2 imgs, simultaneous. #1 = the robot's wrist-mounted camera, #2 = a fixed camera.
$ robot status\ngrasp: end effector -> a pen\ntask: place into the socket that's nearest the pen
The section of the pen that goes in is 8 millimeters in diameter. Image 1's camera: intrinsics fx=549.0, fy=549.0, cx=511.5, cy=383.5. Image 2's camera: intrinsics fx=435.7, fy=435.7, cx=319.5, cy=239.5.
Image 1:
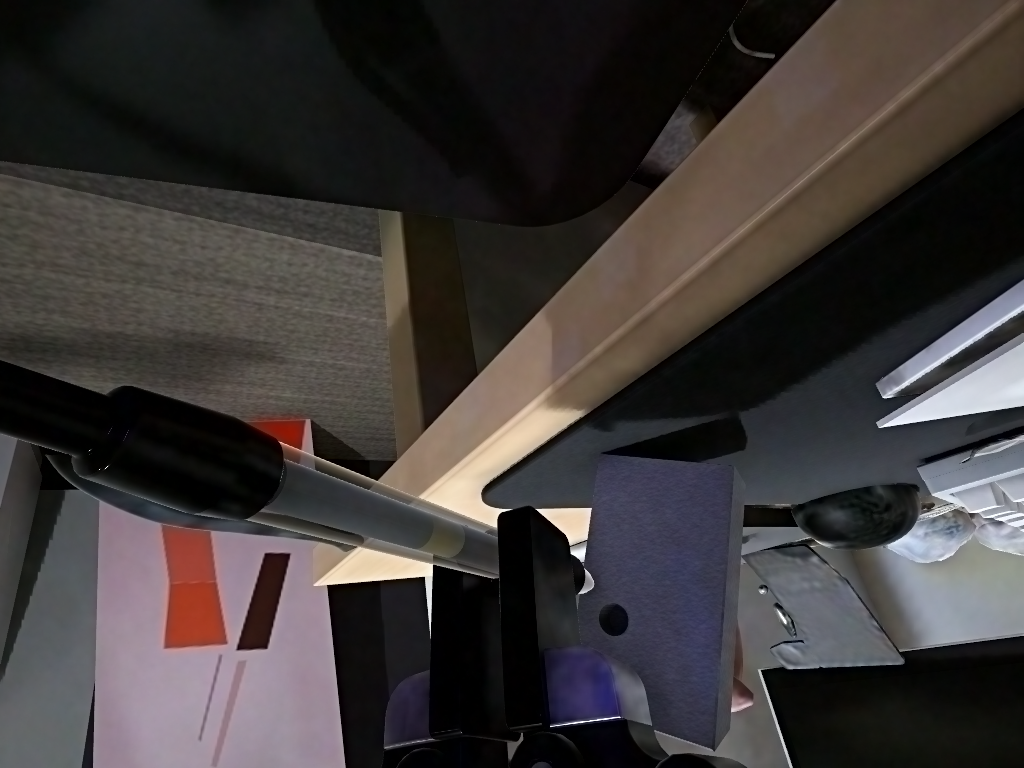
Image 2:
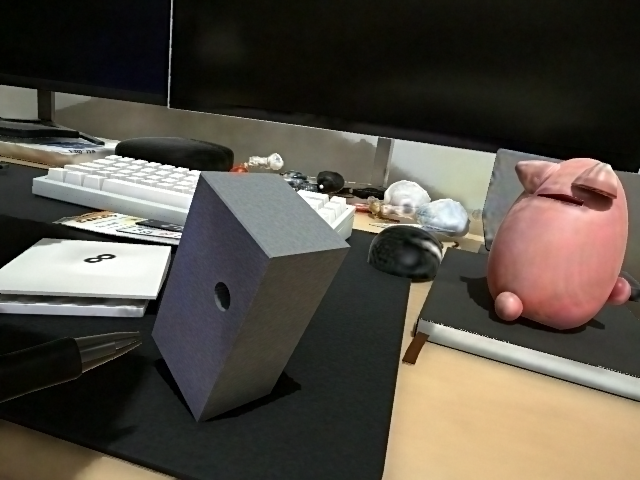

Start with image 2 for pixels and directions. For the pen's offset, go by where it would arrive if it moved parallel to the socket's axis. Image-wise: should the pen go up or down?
Up

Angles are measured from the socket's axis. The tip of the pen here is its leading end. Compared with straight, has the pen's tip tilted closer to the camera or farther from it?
Closer to the camera.

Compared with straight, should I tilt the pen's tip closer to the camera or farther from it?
Farther from the camera.

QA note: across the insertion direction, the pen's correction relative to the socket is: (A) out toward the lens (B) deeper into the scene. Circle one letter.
A

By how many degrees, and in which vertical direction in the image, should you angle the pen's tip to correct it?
3° down

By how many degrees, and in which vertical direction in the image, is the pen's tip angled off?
3° up

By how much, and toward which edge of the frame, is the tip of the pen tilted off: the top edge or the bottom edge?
3° toward the top edge
